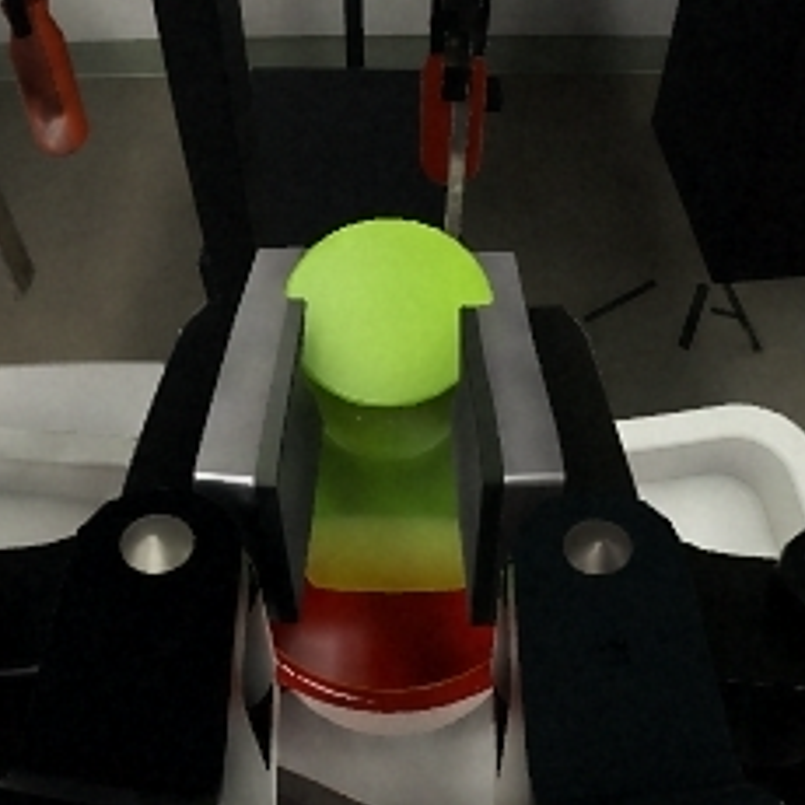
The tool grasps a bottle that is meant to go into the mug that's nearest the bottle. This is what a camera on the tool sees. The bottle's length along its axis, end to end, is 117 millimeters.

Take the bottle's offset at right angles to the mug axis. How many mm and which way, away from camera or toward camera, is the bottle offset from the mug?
4.3 mm toward the camera.

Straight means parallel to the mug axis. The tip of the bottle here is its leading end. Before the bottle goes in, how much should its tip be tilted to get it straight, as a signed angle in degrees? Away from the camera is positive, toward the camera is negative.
-11°
